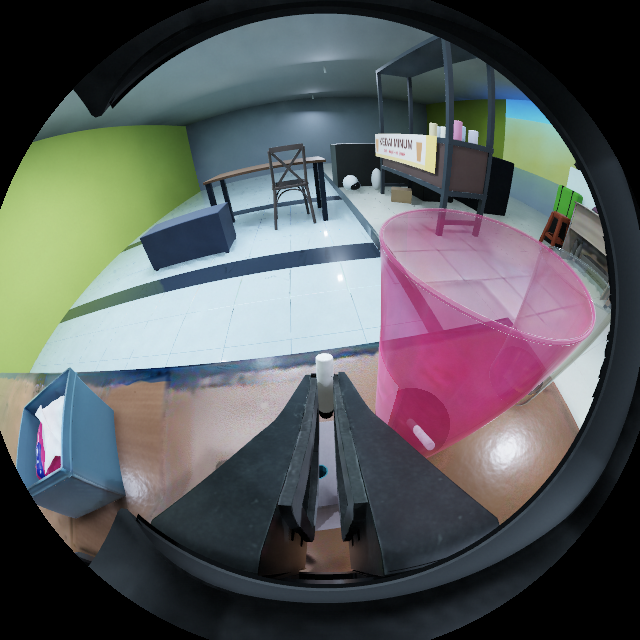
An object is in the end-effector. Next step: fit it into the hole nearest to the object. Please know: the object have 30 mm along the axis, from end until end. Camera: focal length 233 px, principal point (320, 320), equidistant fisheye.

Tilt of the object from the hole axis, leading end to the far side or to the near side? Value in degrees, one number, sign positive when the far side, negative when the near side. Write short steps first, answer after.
If it were straight, the object would be seen about 50° from end-on
It's seen about 48° from end-on
Its back end leans 50 - 48 = 2° to the near side, so its leading end points to the far side
Answer: 2
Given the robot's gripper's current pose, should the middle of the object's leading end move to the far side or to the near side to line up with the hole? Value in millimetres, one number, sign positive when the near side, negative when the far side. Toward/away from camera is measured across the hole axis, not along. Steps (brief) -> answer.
Leading end at (326, 417), hole at (318, 471)
Gap along the axis ≈ 32.2 mm
Pushed straight in, it lands at (327, 462)
Its miss has a component of 8.9 px to the far side
Scale that way ≈ 1.47 px/mm
Offset = 8.9 / 1.47 = 6.1 mm
Answer: 6.1
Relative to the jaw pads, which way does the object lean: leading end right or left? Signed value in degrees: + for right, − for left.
0
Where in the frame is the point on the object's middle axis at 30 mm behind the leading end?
(323, 357)
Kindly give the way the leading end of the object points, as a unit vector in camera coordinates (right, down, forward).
[0.04, 0.95, 0.30]
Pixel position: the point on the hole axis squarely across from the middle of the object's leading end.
(316, 426)
